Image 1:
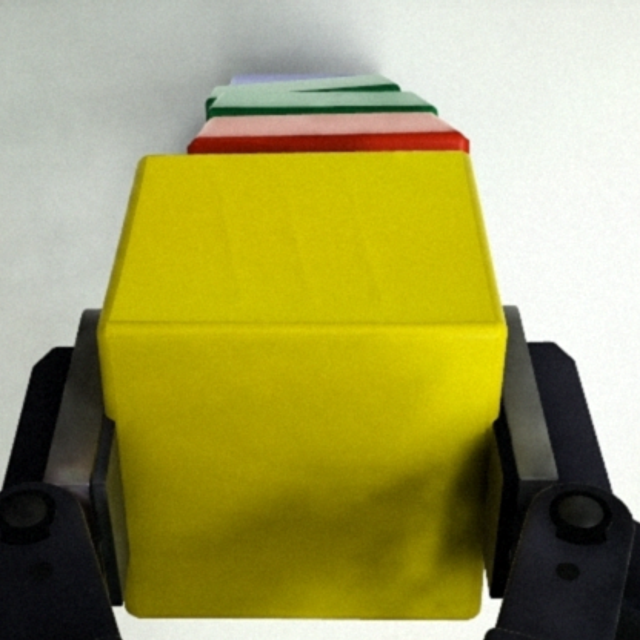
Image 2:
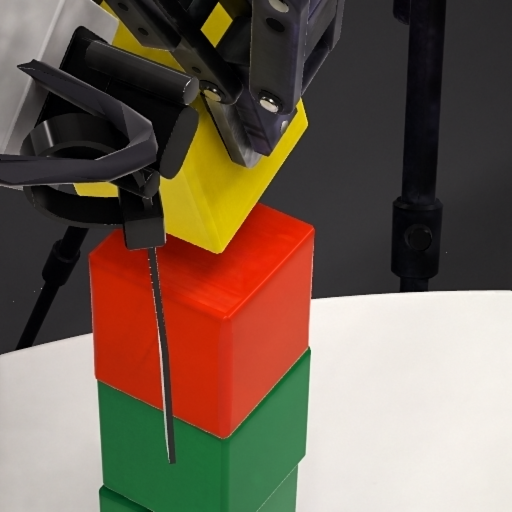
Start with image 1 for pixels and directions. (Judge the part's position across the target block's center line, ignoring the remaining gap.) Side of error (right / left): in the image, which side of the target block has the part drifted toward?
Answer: Left

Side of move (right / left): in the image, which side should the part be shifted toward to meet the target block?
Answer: Right

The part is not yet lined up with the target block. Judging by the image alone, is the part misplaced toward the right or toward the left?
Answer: Toward the left

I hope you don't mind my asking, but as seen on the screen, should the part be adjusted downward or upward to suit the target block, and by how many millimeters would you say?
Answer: Downward, 2.3 mm

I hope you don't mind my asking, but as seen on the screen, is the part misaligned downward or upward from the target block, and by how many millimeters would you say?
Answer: Upward, 2.3 mm

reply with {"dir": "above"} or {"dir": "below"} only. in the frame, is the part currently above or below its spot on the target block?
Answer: {"dir": "above"}

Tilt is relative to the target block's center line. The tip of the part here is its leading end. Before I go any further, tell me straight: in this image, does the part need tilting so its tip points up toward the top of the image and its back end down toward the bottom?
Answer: No

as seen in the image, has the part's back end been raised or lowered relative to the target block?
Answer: it's been lowered.

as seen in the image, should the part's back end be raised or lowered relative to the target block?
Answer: it should be raised.
